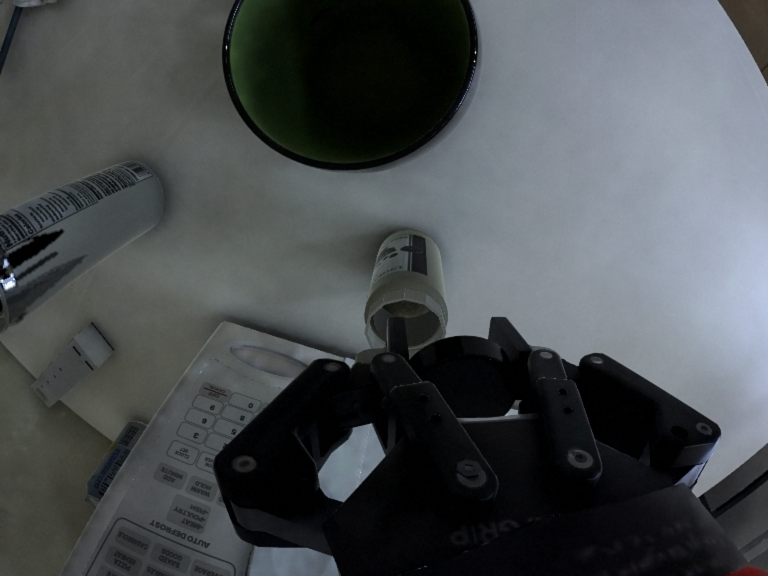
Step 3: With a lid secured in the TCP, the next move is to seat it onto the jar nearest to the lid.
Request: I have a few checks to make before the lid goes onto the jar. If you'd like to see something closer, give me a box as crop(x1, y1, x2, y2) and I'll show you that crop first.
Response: crop(330, 250, 580, 500)
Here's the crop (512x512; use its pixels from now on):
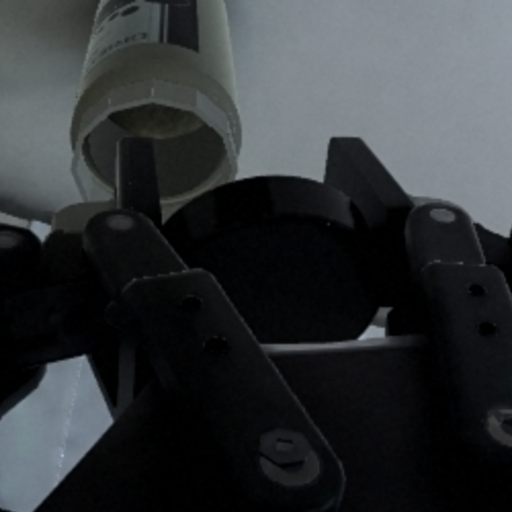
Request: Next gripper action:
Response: Tilt the lid's tail end 5° to the left and 2° toward the viewer, pivoting on its leading end. Shift the lid 21.6 mm to the left and 1.2 mm away from the viewer. Then push it straight on.
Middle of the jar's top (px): (153, 170)
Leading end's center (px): (259, 266)
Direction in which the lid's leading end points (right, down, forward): [-0.01, -0.50, 0.87]
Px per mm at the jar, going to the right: 4.3
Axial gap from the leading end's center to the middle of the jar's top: 35.5 mm
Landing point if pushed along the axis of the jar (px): (247, 162)
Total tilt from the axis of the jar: 5°
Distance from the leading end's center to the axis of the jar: 21.6 mm
